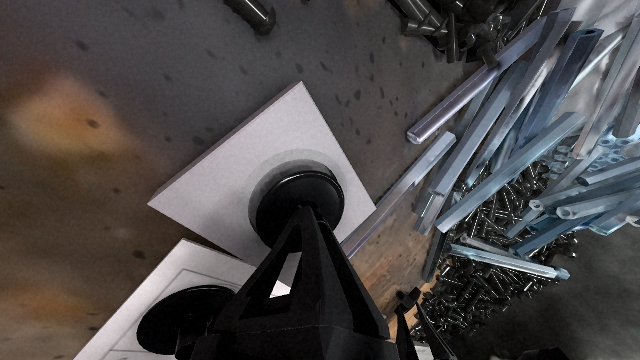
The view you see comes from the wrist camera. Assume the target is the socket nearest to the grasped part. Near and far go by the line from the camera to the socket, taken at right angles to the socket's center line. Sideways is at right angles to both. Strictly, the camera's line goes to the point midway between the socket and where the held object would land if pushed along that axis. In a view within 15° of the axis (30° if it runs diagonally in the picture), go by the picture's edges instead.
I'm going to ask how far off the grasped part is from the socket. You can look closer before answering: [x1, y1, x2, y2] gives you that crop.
[200, 100, 410, 310]
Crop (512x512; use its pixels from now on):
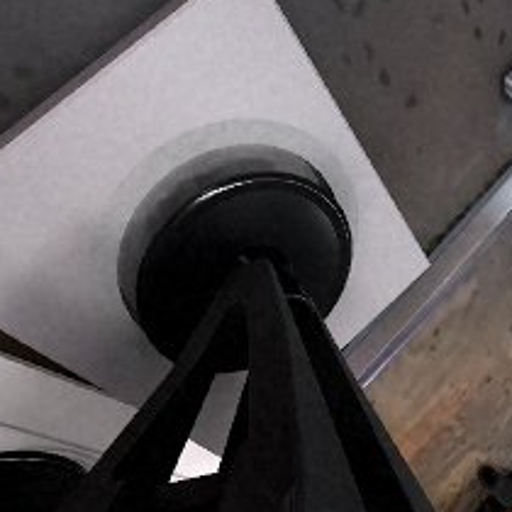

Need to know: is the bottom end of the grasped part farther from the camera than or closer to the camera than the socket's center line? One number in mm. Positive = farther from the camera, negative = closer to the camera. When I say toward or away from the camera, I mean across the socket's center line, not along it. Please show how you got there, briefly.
Leading end at (252, 275), socket at (240, 256)
Gap along the axis ≈ 0.7 mm
Pushed straight in, it lands at (251, 274)
Its miss has a component of 20.6 px farther from the camera
Scale that way ≈ 2.41 px/mm
Offset = 20.6 / 2.41 = 8.5 mm
Final answer: 8.5

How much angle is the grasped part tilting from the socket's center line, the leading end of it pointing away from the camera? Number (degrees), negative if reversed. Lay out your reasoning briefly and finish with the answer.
Leading end at (252, 275)
10 mm back along its center line: (263, 291)
If it were straight, that would be at (263, 291)
The difference has a component of 0.3 px farther from the camera
At about 2.4 px/mm, that's 0.3 / 2.4 = 0.1 mm
Its tail end leans asin(0.1 / 10) = 1° that way, so its leading end points closer to the camera
Final answer: -1

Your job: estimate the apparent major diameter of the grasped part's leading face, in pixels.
230

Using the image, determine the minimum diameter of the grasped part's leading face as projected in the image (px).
179

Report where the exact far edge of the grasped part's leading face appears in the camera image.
(297, 338)

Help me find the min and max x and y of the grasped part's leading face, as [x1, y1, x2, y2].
[135, 170, 348, 367]

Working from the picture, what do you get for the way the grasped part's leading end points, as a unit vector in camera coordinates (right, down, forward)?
[-0.43, -0.37, 0.82]
